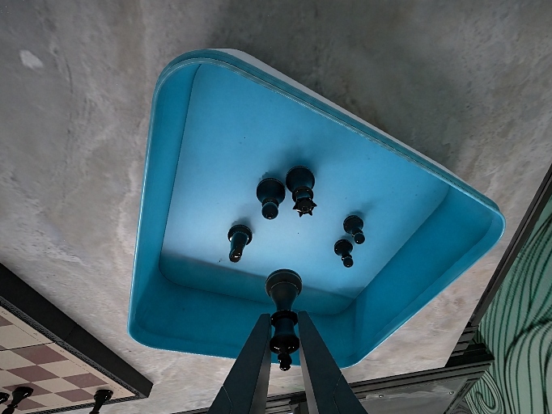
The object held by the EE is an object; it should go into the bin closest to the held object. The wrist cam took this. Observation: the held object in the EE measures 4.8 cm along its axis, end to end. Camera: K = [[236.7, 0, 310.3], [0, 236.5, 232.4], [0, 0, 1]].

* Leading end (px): (283, 281)
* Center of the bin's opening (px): (304, 290)
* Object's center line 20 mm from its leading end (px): (284, 311)
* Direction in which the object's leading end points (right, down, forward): [-0.10, -0.53, 0.84]
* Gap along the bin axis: 3.5 mm
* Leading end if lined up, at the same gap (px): (305, 295)
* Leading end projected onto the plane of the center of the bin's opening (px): (283, 277)

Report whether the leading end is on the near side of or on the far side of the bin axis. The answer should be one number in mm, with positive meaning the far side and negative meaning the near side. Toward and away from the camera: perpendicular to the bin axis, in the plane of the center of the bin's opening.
-13.3

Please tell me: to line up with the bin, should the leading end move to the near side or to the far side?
Far side

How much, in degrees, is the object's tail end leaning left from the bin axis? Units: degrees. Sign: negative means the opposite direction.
0

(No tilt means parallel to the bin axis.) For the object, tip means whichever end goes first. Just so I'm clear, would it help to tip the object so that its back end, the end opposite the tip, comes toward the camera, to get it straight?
No

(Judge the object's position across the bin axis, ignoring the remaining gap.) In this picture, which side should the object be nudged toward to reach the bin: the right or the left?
It should be nudged toward the right.

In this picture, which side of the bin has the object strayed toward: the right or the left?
It has strayed toward the left.
